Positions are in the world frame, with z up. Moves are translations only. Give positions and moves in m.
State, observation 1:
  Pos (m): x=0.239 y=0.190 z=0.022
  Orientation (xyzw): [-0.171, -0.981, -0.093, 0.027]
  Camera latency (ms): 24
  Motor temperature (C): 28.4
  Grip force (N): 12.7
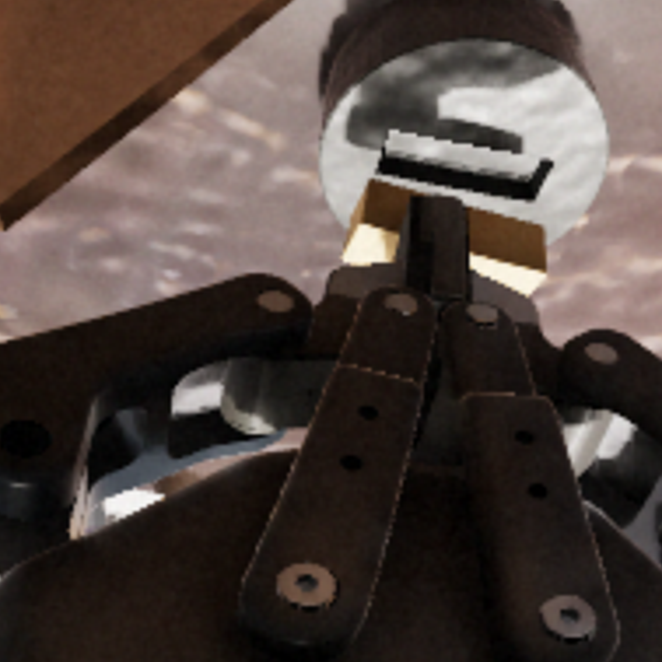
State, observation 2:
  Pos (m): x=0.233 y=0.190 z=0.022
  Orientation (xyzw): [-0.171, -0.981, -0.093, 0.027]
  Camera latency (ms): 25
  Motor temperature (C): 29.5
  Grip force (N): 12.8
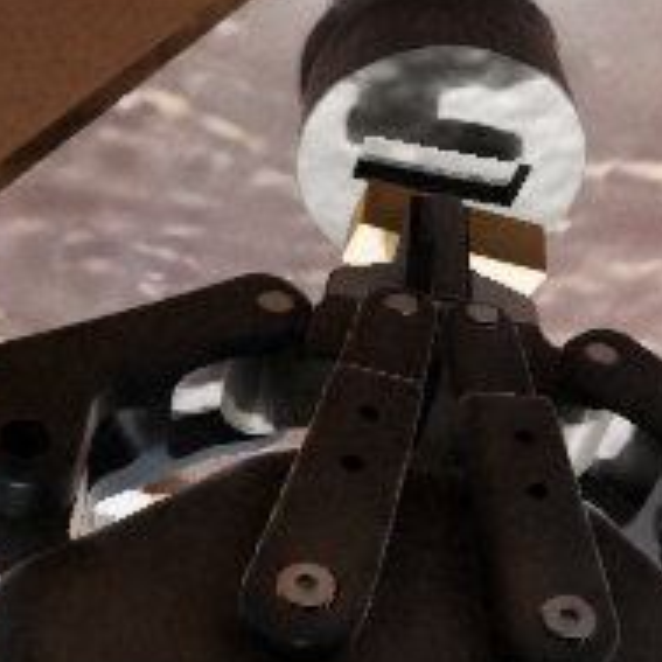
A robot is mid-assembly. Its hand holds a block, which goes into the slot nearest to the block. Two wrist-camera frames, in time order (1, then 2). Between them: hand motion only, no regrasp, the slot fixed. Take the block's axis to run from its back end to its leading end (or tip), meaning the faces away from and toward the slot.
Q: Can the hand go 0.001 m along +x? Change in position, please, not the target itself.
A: x=0.001 y=0.000 z=0.000
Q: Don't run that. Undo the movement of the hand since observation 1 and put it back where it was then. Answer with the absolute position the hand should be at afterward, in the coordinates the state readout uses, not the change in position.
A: x=0.239 y=0.190 z=0.022
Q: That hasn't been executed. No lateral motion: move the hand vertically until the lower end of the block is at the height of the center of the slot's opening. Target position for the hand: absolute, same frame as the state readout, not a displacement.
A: x=0.233 y=0.190 z=-0.001
